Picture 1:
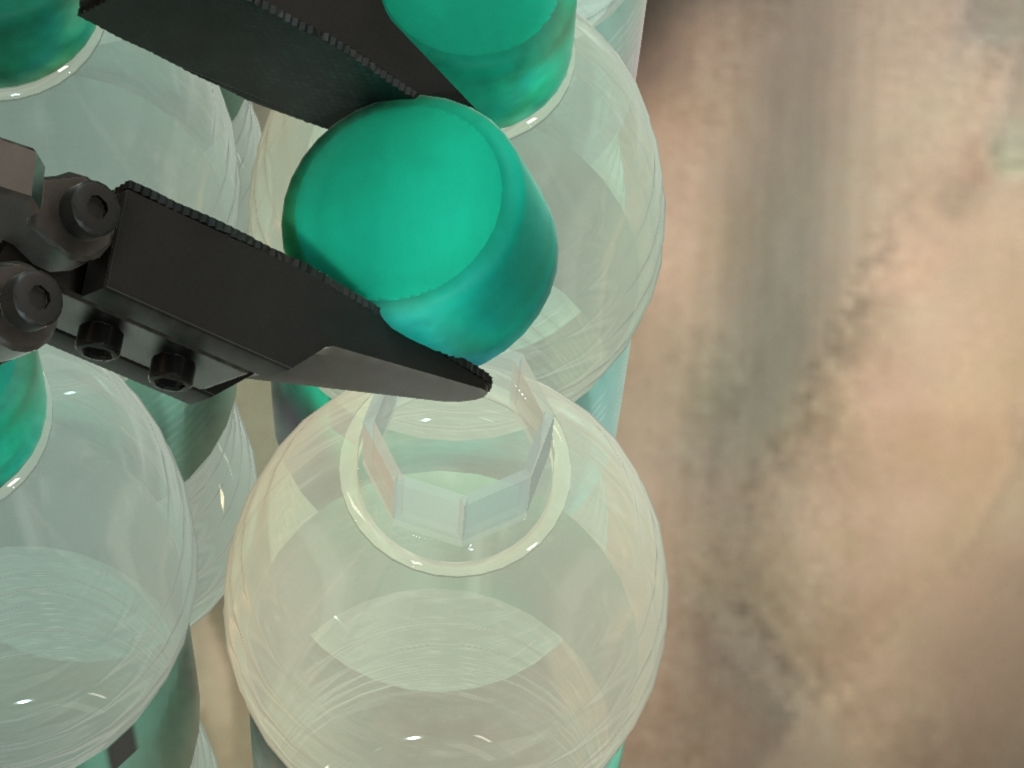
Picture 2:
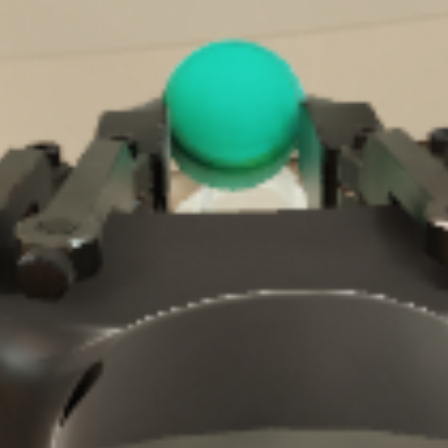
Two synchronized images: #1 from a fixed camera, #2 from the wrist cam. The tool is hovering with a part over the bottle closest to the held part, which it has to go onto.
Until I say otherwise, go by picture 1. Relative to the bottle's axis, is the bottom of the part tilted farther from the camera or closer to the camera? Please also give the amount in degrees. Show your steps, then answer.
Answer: Bottom at [438, 265]
10 mm back along its center line: [415, 230]
If it were straight, that would be at [440, 227]
The difference has a component of 2.8 px closer to the camera
At about 7.33 px/mm, that's 2.8 / 7.33 = 0.4 mm
Its back end leans asin(0.4 / 10) = 2° that way, so its bottom points farther from the camera
Answer: farther, 2°

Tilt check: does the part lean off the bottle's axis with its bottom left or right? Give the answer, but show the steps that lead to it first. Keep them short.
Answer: Bottom at [438, 265]
10 mm back along its center line: [415, 230]
If it were straight, that would be at [440, 227]
The difference has a component of 24.5 px left
At about 8.29 px/mm, that's 24.5 / 8.29 = 3.0 mm
Its back end leans asin(3.0 / 10) = 17° that way, so its bottom points right
Answer: right

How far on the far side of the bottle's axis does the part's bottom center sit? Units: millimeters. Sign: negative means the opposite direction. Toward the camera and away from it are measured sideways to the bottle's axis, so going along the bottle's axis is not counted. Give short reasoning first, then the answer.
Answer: Picture 1: bottom at [438, 265], bottle at [458, 417]
Picture 2: bottom at [230, 126], bottle at [248, 190]
Let g be the gap along the axis, d the offset away from picture 1's camera, and s the offset to the right in picture 1
s ≈ -3.8 mm
In picture 1 it looks 18.6 mm out along the axis: 0.42 g + 0.91 d + 0.01 s = 18.6
In picture 2 it looks 14.8 mm out along the axis: 0.5 g - 0.09 d + 0.86 s = 14.8
Solving: g = 36.8 mm, d = 3.5 mm
Answer: +3.5

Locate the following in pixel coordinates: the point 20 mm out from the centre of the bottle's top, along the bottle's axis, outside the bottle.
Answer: [463, 352]

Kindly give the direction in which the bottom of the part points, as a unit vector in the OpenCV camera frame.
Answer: [0.26, 0.39, 0.89]

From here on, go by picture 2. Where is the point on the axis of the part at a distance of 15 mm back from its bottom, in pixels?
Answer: [233, 106]

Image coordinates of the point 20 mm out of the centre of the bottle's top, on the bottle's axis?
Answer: [246, 149]

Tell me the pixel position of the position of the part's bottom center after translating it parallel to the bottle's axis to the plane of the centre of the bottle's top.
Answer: [236, 204]

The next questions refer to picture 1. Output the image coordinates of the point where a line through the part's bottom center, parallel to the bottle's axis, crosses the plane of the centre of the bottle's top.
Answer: [431, 391]

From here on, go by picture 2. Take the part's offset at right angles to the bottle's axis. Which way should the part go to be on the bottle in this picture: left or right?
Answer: right
